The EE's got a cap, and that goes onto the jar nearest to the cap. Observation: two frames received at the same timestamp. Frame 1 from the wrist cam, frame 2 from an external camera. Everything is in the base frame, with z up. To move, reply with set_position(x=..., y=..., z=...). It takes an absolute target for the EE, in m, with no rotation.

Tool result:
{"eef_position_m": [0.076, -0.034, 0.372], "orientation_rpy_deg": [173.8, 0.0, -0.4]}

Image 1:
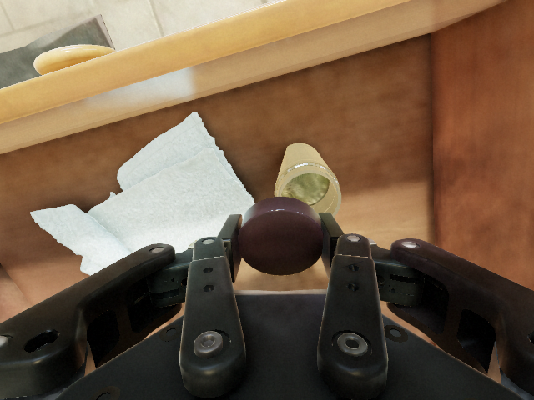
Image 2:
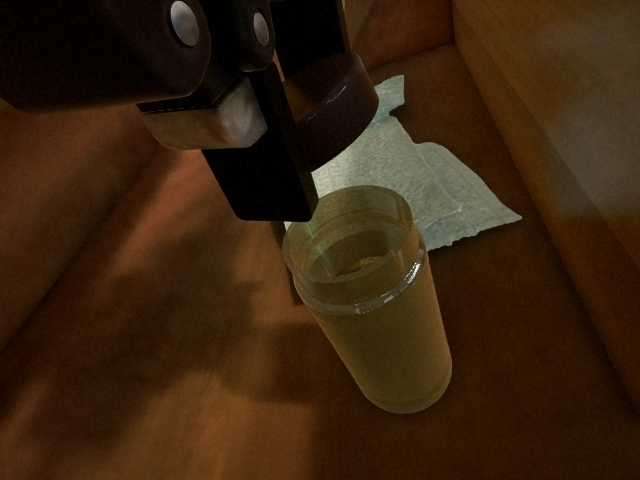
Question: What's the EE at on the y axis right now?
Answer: -0.034 m
